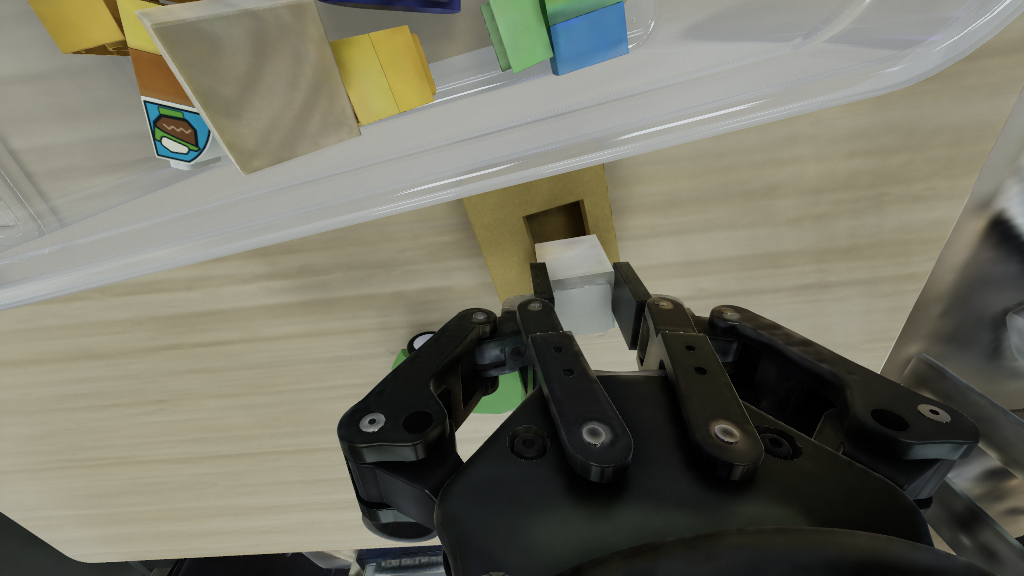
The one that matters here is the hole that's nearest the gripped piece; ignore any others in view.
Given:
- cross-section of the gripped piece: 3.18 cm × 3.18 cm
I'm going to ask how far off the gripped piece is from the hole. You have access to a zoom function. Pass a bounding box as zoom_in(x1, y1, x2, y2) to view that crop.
zoom_in(480, 160, 690, 370)
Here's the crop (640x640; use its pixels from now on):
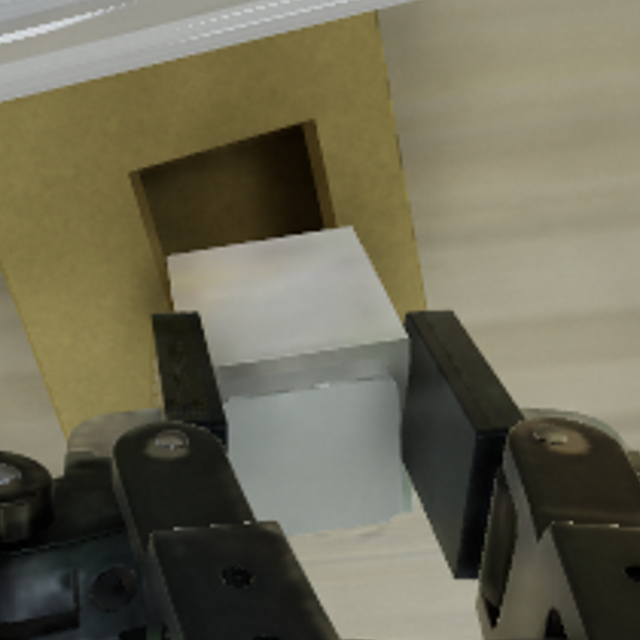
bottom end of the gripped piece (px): (266, 321)
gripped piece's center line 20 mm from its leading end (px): (284, 380)
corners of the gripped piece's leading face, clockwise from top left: (166, 255), (352, 225), (360, 382), (189, 407)
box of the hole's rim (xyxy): [127, 118, 349, 333]
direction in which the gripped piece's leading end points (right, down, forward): [-0.02, -0.53, 0.84]
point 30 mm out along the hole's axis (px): (262, 306)
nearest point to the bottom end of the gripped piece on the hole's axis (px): (247, 251)
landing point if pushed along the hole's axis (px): (260, 299)
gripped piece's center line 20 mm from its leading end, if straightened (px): (282, 377)
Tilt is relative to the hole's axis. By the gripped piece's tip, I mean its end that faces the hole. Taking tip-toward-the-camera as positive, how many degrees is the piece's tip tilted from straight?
2 degrees
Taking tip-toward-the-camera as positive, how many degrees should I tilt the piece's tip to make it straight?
-2 degrees
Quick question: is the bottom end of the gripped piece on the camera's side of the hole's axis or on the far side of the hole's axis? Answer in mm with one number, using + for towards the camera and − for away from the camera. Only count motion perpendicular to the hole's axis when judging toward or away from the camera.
-14
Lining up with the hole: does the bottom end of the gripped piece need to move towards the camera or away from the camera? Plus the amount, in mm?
14 mm towards
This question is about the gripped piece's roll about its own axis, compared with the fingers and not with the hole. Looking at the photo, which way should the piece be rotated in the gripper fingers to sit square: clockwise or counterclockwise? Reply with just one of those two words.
clockwise
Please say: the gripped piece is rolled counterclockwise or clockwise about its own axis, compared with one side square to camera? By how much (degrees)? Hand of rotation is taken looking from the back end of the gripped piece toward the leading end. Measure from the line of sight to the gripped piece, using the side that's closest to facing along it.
9 degrees clockwise
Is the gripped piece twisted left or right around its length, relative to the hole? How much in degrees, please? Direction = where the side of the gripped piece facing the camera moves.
7 degrees right
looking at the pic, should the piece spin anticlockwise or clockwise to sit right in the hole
anticlockwise
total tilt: 2 degrees
